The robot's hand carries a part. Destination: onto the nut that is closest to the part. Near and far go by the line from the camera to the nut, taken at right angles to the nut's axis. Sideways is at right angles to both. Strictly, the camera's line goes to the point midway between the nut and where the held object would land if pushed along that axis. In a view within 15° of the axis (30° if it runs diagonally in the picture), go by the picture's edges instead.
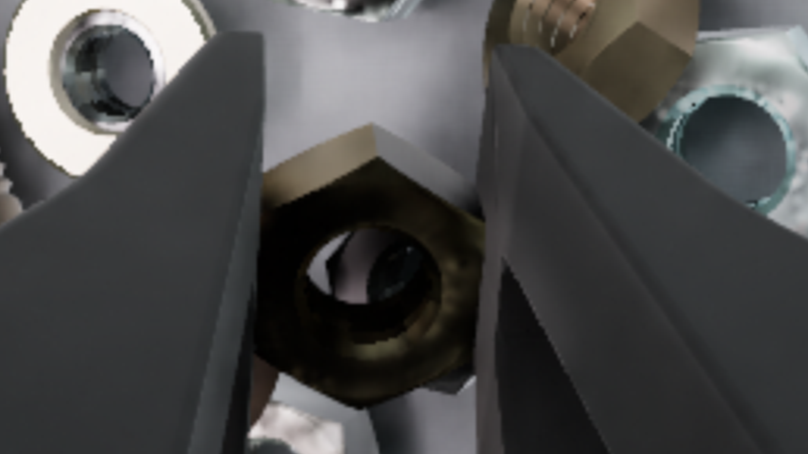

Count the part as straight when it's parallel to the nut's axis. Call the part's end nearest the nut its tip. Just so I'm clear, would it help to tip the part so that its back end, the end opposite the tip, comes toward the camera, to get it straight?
No
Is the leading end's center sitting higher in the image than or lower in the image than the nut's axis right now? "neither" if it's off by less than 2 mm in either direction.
higher
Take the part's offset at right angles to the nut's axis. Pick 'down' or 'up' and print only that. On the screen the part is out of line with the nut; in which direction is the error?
up
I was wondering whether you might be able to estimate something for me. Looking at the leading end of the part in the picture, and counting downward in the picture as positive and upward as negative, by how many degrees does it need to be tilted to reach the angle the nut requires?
+23°
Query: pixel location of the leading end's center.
(361, 243)
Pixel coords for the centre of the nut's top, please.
(421, 294)
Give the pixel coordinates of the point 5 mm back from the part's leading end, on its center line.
(366, 276)
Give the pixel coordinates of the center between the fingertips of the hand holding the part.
(371, 126)
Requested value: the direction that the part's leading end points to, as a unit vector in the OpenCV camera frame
[-0.11, -0.39, 0.91]
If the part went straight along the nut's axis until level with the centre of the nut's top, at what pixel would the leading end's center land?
(393, 228)
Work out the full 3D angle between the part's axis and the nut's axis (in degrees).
27 deg
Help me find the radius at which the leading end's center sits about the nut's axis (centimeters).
0.47 cm
